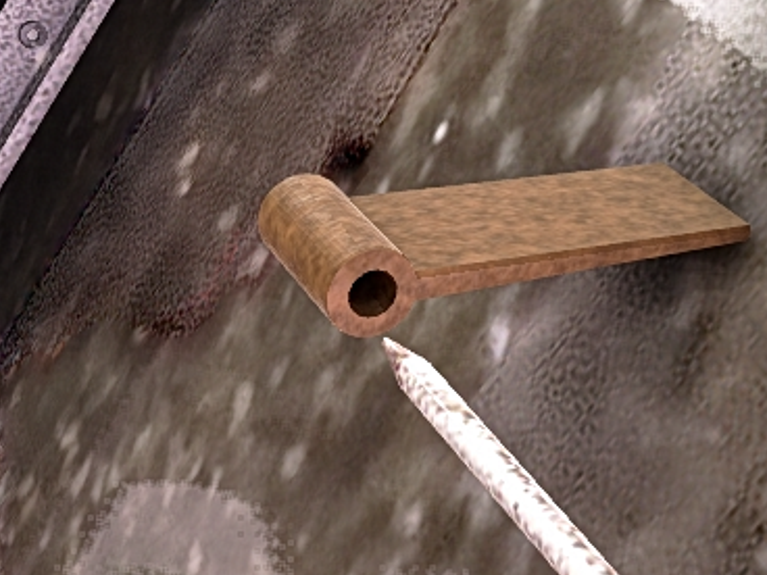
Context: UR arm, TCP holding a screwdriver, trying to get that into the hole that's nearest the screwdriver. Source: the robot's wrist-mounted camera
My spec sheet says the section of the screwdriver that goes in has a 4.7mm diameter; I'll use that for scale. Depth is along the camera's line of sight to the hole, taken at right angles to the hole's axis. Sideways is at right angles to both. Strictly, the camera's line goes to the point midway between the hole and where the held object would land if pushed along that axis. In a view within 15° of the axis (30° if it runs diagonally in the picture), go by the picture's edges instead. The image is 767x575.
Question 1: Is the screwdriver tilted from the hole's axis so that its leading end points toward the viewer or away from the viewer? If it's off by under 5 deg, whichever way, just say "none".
none
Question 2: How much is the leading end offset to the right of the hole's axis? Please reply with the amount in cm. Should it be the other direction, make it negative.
-0.3
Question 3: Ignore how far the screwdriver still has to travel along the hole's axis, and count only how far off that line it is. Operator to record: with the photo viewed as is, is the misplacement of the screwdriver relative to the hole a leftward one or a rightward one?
Leftward
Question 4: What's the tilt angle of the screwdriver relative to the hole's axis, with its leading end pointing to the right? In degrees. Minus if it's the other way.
1
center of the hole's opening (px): [372, 294]
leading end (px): [386, 342]
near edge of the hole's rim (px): [358, 277]
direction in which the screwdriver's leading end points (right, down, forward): [-0.51, -0.52, 0.69]
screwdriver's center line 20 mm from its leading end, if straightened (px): [451, 416]
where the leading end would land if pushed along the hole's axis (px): [349, 301]
